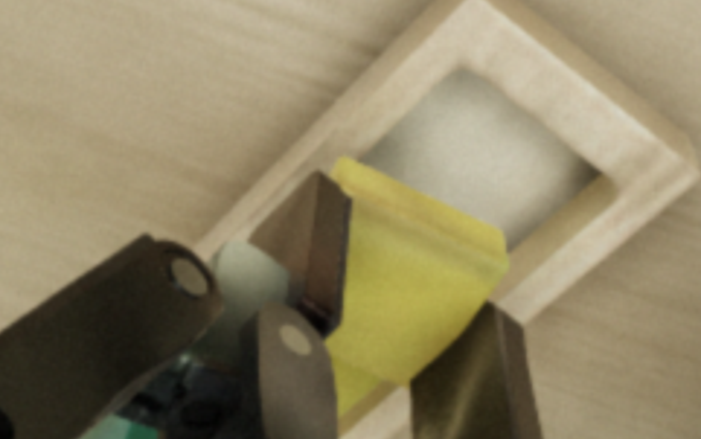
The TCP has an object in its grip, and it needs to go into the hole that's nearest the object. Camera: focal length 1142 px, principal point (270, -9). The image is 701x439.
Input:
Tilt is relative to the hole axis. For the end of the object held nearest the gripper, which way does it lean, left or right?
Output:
right
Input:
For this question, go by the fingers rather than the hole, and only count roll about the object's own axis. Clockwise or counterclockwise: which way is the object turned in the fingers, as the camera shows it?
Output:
counterclockwise
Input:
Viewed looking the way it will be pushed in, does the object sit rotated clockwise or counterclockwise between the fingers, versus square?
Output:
counterclockwise
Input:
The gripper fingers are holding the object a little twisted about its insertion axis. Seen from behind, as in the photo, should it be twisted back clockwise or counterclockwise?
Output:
Clockwise
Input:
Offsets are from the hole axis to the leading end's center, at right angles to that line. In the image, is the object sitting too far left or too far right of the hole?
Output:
Left
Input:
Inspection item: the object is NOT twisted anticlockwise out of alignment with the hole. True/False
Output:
False
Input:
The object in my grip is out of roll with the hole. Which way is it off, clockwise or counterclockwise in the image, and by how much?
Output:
Counterclockwise, by 12°.
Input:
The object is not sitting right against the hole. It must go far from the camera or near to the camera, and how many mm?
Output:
Near to the camera, by 7.3 mm.
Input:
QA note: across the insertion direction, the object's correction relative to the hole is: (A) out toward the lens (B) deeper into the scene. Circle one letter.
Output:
A
